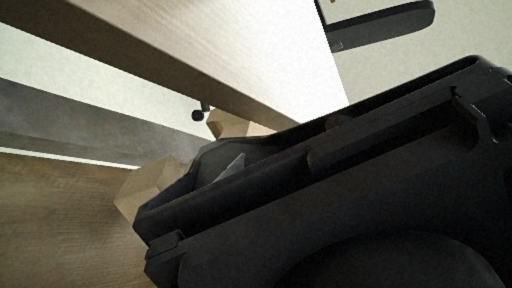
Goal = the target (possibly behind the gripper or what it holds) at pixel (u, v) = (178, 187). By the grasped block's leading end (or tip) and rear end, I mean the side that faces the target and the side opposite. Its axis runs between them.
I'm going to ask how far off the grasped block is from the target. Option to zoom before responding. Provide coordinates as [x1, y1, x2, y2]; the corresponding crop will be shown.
[90, 60, 290, 260]
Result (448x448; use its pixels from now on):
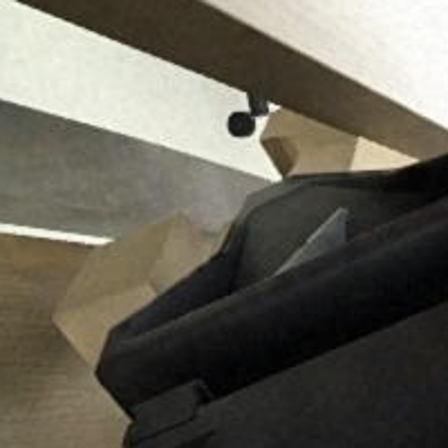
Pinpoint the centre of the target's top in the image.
(197, 286)
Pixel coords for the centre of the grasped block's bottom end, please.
(274, 231)
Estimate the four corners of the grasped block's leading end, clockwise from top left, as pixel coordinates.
(270, 111), (327, 203), (278, 375), (202, 269)
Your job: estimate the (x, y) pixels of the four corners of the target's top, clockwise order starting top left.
(183, 208), (240, 288), (212, 369), (146, 283)
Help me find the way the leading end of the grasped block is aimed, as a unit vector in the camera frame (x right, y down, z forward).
[-0.88, 0.32, 0.34]
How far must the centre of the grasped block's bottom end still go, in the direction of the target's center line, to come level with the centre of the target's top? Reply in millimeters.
33.3 mm
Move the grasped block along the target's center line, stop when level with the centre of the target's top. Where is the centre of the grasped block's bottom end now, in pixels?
(152, 276)
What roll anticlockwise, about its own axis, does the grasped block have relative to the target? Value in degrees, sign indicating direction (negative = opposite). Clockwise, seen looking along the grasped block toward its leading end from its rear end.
0
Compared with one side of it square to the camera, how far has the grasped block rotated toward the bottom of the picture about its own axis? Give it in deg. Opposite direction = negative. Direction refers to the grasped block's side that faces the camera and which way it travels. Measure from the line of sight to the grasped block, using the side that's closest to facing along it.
29
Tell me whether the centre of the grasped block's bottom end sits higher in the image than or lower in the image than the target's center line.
higher
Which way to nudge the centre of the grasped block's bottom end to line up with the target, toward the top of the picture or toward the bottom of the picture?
down
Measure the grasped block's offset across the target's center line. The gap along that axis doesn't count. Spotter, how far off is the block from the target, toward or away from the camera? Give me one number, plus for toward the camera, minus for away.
+17.0 mm
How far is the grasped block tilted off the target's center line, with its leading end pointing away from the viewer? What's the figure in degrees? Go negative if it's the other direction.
0
